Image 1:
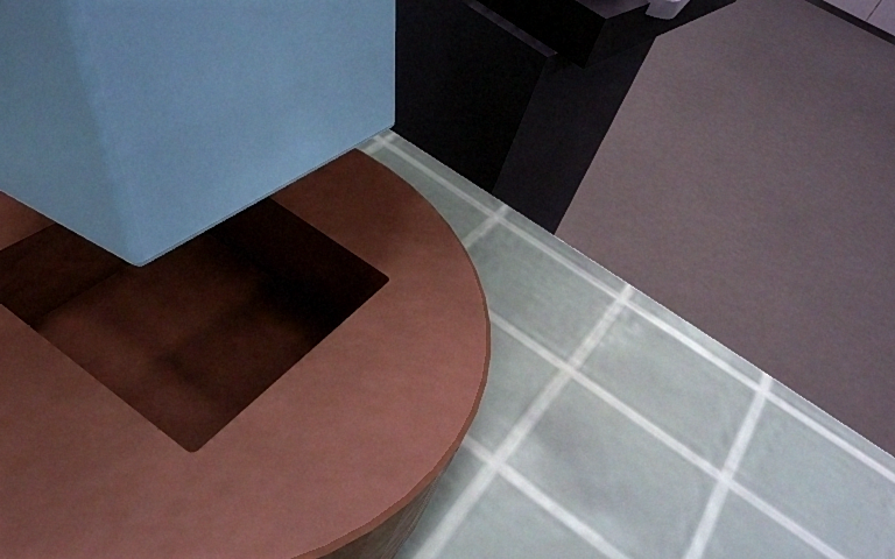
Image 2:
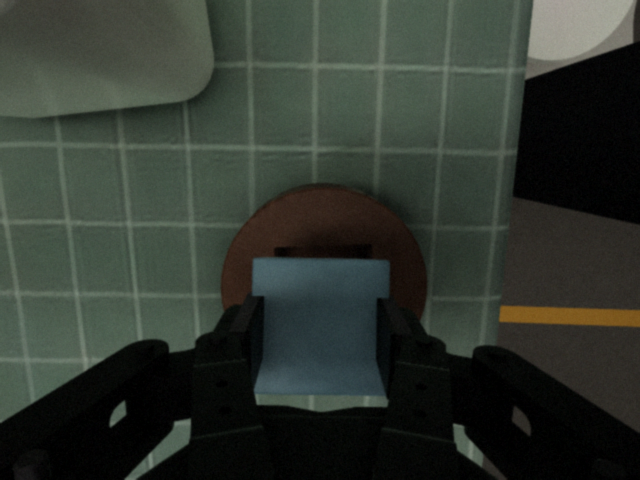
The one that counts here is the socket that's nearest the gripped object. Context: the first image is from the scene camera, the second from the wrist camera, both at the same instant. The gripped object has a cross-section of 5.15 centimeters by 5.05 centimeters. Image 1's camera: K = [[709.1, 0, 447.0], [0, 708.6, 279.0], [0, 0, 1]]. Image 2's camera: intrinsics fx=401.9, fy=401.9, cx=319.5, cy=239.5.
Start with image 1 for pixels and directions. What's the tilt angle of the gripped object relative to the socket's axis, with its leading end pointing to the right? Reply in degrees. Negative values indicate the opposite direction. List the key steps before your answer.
Leading end at [172, 136]
10 mm back along its center line: [160, 76]
If it were straight, that would be at [173, 82]
The difference has a component of 13.1 px to the left
At about 7.21 px/mm, that's 13.1 / 7.21 = 1.8 mm
Its rear end leans asin(1.8 / 10) = 10° that way, so its leading end points to the right
Final answer: 10

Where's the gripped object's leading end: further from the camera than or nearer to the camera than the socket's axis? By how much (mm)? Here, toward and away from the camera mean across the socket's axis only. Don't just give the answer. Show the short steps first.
Image 1: leading end at [172, 136], socket at [197, 275]
Image 2: leading end at [319, 308], socket at [324, 291]
Let g be the gap along the axis, d the offset away from image 1's camera, and s the offset to the right in image 1
s ≈ -4.6 mm
In image 1 it looks 21.9 mm out along the axis: 0.69 g + 0.73 d + 0.02 s = 21.9
In image 2 it looks 8.3 mm out along the axis: 0.34 g - 0.62 d + 0.7 s = 8.3
Solving: g = 32.6 mm, d = -0.7 mm
Final answer: nearer, 0.7 mm

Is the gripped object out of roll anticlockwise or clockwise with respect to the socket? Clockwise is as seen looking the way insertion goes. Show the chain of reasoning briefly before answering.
Across its leading end, its midline runs from [16, 203] to [287, 88]
Matched to the socket, that would run from [22, 206] to [281, 86]
So it's rolled about 3° clockwise
Final answer: clockwise

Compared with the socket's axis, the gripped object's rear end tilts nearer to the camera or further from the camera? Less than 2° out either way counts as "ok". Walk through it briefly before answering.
If it were straight, the gripped object would be seen about 54° from end-on
It's seen about 65° from end-on
Its rear end leans 65 - 54 = 11° further from the camera, so its leading end points nearer to the camera
Final answer: further

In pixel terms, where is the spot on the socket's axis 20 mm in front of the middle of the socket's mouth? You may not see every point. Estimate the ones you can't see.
[200, 196]

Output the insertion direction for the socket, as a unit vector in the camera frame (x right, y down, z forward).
[-0.27, 0.68, 0.68]

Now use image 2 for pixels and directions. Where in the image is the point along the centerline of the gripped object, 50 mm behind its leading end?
[320, 326]

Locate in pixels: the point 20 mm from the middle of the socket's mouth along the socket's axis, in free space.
[325, 304]

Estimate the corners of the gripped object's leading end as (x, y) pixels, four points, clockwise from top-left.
[268, 257], [371, 259], [370, 360], [266, 359]

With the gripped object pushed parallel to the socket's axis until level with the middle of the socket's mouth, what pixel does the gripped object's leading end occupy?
[318, 287]

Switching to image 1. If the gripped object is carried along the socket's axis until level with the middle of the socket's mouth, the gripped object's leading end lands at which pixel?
[171, 277]
